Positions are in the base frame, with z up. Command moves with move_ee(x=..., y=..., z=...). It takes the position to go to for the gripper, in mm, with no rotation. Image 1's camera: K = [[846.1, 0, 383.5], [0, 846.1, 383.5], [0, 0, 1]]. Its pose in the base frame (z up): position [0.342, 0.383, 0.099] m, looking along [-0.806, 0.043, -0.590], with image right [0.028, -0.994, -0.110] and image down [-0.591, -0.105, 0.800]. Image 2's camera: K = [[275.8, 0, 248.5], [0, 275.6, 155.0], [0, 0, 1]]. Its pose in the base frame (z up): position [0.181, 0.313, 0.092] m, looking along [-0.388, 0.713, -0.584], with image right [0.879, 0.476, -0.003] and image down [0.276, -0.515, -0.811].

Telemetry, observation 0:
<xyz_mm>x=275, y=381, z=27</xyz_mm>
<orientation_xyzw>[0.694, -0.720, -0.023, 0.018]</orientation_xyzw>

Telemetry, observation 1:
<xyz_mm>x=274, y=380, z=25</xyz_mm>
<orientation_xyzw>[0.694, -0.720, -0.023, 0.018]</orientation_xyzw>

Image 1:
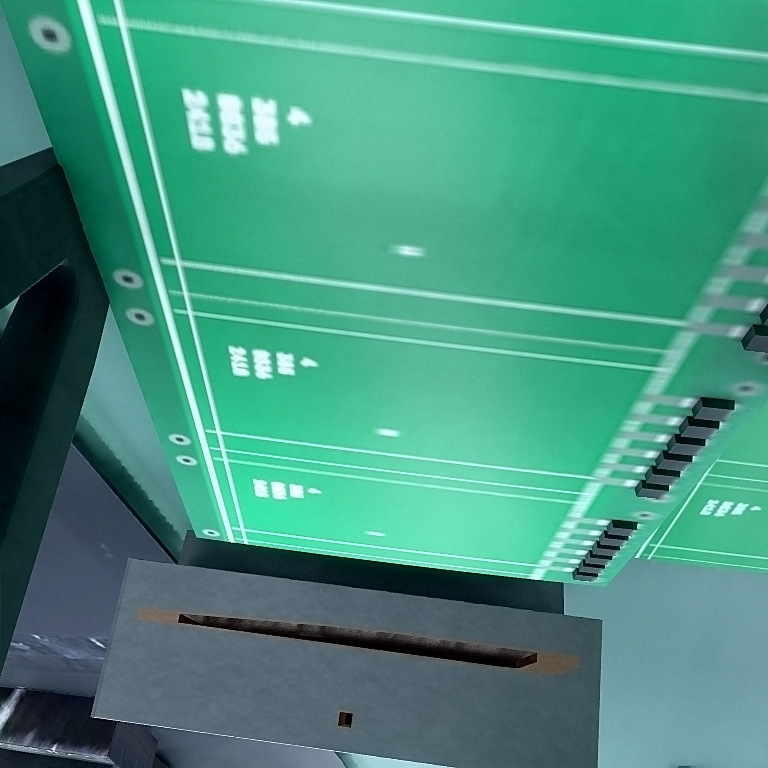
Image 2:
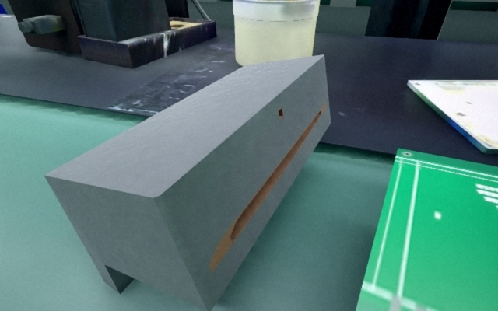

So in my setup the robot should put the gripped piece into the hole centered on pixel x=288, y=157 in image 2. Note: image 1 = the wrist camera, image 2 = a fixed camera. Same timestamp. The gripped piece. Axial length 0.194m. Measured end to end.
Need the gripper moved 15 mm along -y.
move_ee(x=274, y=365, z=25)

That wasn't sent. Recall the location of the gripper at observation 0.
x=275, y=381, z=27

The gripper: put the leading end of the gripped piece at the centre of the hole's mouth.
move_ee(x=240, y=388, z=30)

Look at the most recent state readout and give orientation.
[0.694, -0.720, -0.023, 0.018]
